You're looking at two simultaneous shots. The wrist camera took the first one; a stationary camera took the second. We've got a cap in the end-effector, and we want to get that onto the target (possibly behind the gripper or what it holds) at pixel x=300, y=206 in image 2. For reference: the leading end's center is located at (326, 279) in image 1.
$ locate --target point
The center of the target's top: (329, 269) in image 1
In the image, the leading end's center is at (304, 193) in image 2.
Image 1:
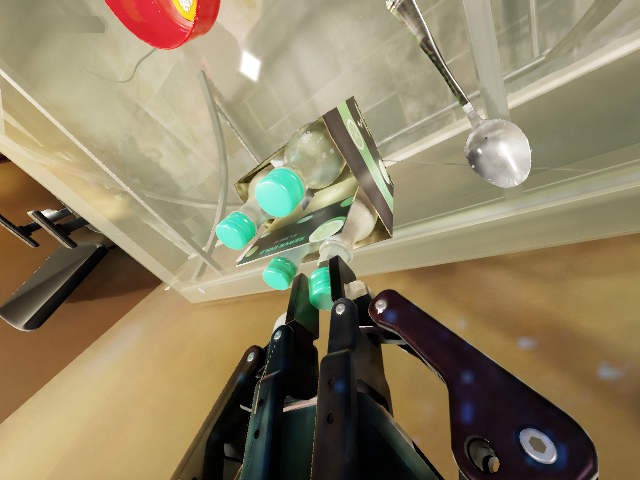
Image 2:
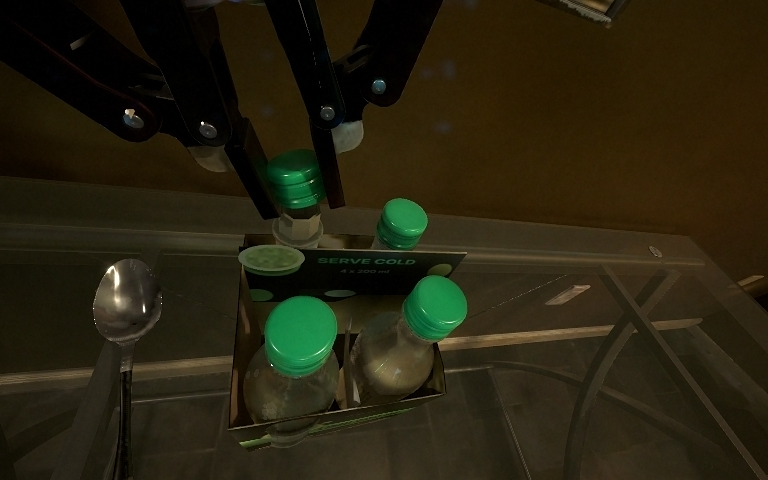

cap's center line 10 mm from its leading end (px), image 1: (328, 291)
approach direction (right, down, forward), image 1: [0.32, -0.62, 0.71]
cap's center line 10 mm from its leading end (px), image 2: (298, 174)
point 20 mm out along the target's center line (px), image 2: (303, 174)
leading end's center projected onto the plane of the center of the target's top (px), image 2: (303, 203)
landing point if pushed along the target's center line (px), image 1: (329, 271)
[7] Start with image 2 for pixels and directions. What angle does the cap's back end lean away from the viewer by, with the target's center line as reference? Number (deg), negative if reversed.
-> 11
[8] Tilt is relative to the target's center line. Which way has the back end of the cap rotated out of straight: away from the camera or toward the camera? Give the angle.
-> Away from the camera, 11°
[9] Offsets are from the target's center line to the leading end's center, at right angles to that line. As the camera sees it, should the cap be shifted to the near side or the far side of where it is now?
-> the near side
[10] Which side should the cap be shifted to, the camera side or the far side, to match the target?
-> The camera side, 2.2 mm.
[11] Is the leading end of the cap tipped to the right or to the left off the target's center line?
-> right
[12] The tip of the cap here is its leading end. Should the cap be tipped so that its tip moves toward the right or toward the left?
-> Its tip should move toward the left.
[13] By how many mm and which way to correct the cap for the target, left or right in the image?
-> 1.3 mm left
